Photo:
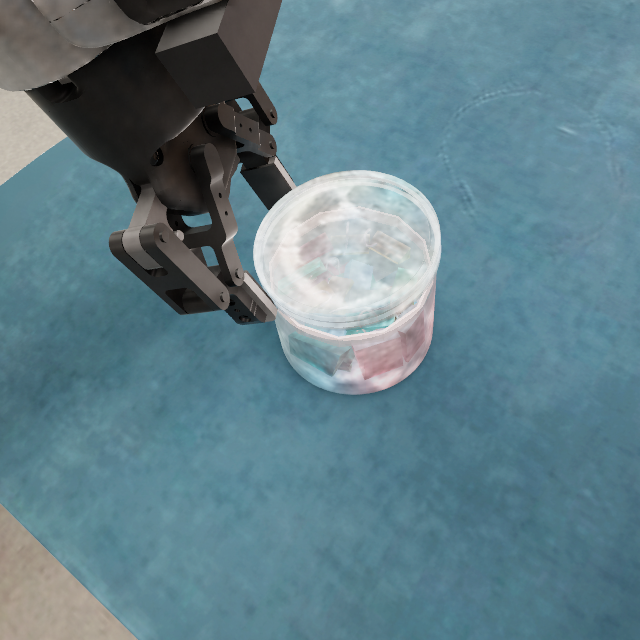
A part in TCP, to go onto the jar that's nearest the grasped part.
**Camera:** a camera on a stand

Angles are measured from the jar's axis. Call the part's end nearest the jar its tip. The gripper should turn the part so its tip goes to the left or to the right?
So the tip goes to the left.
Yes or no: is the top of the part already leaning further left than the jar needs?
yes
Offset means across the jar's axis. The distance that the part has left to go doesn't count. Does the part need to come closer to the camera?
Yes.
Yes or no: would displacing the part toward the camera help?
Yes
